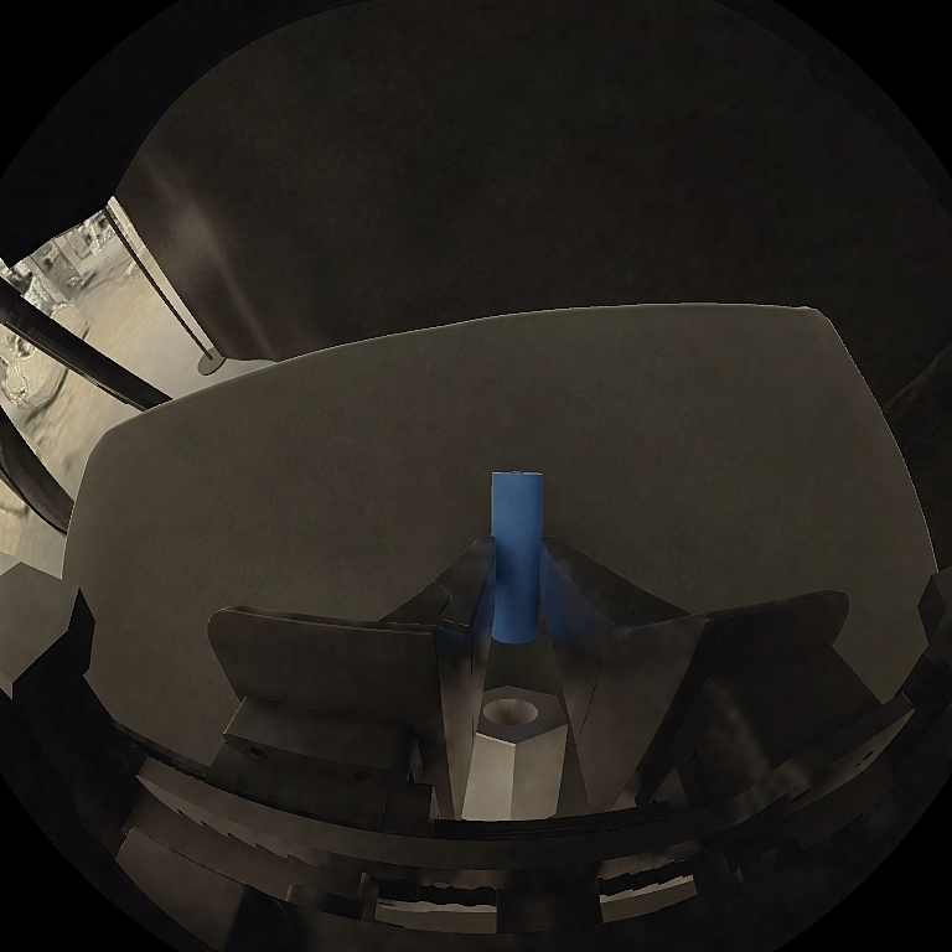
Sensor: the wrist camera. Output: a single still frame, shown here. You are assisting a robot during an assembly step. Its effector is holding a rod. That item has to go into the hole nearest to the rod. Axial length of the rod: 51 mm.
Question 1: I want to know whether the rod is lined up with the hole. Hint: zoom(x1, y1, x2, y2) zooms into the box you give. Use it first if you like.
zoom(320, 450, 660, 790)
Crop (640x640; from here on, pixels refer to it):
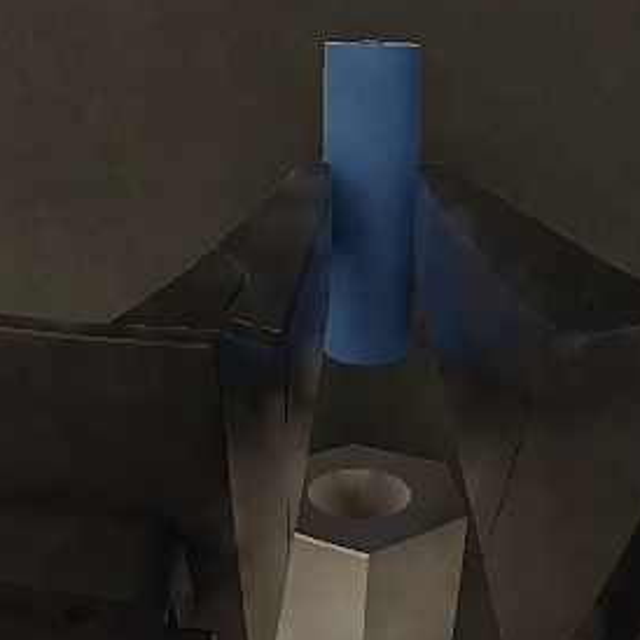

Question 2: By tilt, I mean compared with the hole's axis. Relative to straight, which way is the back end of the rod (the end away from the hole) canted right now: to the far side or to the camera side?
Camera side

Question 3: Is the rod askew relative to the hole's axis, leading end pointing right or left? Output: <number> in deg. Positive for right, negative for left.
0

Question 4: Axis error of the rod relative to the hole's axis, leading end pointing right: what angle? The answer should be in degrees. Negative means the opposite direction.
0

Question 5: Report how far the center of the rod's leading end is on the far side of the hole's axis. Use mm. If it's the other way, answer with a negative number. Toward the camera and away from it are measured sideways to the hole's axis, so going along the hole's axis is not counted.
9.2

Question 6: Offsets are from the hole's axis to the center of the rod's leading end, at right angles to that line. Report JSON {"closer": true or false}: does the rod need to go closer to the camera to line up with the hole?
{"closer": true}

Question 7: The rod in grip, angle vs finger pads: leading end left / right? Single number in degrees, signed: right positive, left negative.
0

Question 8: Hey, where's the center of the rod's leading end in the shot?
(366, 351)

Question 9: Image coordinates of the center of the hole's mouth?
(359, 492)

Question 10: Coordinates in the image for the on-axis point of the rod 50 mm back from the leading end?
(372, 46)

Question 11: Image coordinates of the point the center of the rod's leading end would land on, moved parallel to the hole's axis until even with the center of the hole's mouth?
(362, 465)

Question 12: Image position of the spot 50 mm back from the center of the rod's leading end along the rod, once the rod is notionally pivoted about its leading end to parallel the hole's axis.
(371, 46)

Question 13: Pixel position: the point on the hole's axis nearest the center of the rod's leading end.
(364, 372)
